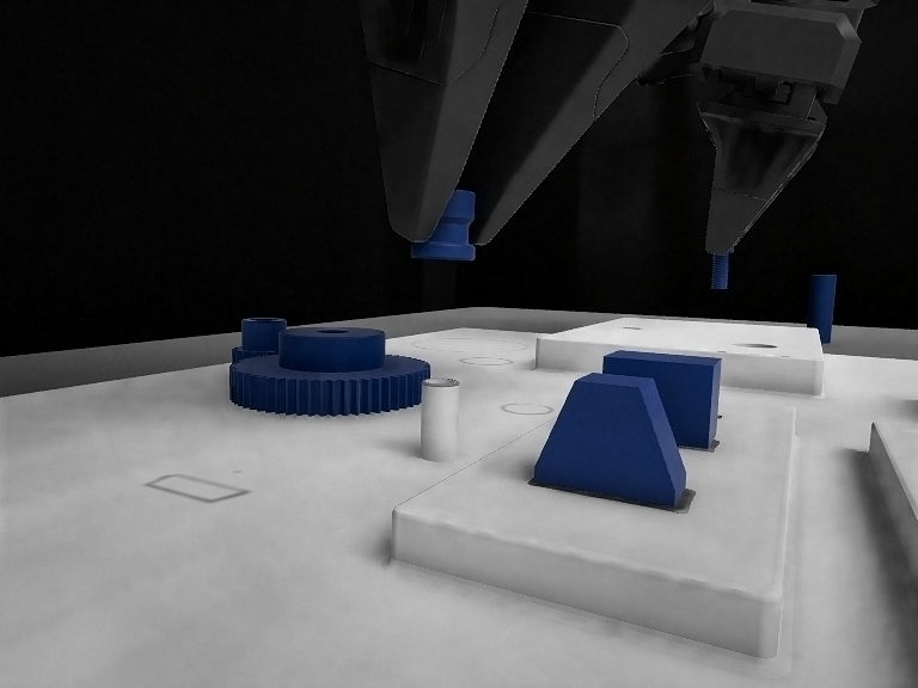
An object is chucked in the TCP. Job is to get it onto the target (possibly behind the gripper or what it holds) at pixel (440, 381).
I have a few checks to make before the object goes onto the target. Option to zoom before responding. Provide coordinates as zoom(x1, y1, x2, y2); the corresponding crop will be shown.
zoom(300, 220, 560, 480)
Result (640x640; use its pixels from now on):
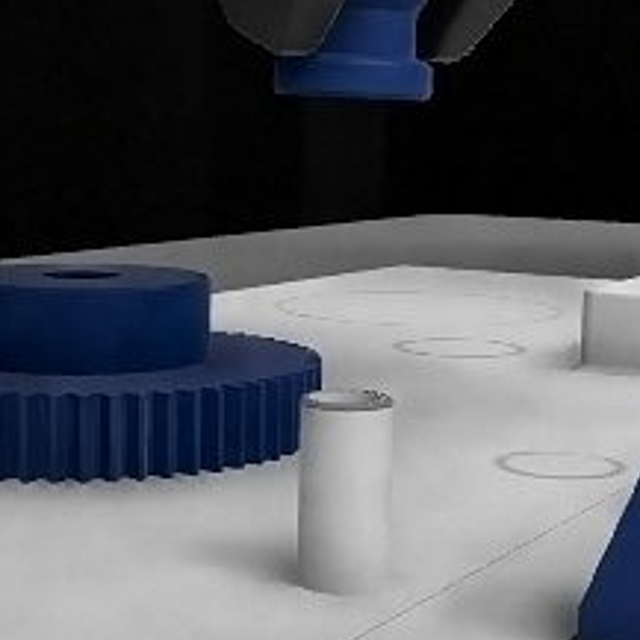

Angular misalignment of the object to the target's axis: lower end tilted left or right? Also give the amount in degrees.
Left, 1°

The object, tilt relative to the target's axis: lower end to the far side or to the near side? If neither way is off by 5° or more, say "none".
none

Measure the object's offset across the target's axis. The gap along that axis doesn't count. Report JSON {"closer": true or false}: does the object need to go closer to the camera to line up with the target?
{"closer": true}

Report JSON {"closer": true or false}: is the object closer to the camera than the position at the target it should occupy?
{"closer": false}
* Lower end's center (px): [351, 97]
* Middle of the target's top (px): [347, 396]
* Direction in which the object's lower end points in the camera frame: [-0.05, 0.99, 0.13]
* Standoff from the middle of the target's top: 27 mm
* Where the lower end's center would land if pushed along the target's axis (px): [345, 381]
